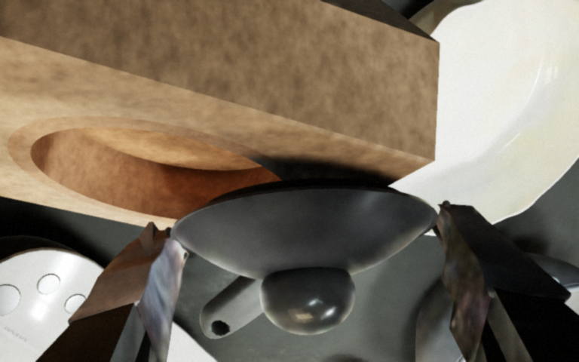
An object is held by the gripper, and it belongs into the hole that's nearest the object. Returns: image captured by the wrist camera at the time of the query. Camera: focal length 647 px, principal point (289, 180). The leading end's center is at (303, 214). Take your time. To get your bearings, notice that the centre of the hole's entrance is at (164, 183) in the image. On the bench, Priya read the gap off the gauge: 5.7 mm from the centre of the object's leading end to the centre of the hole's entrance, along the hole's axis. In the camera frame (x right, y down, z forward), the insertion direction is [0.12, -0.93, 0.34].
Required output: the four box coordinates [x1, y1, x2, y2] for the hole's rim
[30, 127, 290, 222]
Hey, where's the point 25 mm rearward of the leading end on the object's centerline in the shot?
(310, 326)
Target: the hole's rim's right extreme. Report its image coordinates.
(290, 202)
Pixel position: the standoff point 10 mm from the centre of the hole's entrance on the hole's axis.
(156, 222)
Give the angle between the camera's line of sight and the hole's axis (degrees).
72 degrees
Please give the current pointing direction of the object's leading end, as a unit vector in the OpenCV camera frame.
[-0.06, -0.94, 0.34]
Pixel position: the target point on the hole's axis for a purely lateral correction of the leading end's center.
(159, 205)
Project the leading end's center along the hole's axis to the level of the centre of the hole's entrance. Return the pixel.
(305, 190)
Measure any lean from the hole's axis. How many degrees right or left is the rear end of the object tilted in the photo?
10° right.
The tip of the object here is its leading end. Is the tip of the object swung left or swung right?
It's swung left.
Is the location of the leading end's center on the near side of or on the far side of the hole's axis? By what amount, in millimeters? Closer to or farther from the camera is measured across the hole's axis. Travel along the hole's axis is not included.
near side, 10.7 mm
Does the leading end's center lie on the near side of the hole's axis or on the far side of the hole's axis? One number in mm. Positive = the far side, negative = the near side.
-10.7
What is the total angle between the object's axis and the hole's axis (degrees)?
10 degrees
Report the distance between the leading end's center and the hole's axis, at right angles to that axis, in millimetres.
34.6 mm
